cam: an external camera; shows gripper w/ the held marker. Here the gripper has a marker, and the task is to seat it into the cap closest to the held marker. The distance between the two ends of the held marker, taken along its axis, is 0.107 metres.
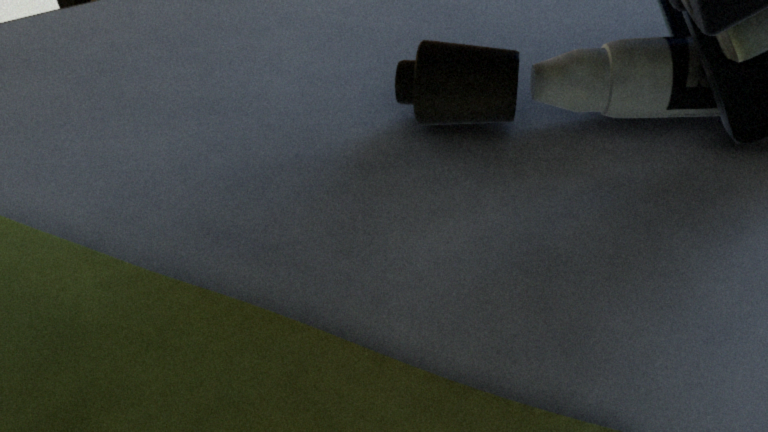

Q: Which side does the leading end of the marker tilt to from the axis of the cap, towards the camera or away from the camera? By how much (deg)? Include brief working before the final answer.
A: Leading end at [532, 82]
30 mm back along its center line: [665, 77]
If it were straight, that would be at [670, 87]
The difference has a component of 3.6 px away from the camera
At about 0.82 px/mm, that's 3.6 / 0.82 = 4.4 mm
Its back end leans asin(4.4 / 30) = 8° that way, so its leading end points towards the camera
So: 8° towards
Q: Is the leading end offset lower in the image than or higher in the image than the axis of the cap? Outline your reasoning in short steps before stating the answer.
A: Leading end at [532, 82], cap at [516, 86]
Gap along the axis ≈ 3.6 mm
Pushed straight in, it lands at [517, 81]
Its miss has a component of 4.9 px up in the image
Scale that way ≈ 4.4 px/mm
Offset = 4.9 / 4.4 = 1.1 mm
So: Higher
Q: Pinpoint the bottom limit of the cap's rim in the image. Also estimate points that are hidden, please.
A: [514, 118]
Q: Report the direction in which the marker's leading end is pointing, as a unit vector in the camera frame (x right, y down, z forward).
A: [-1.00, 0.03, 0.07]
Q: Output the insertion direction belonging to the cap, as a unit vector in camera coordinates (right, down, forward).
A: [-0.98, -0.08, 0.20]
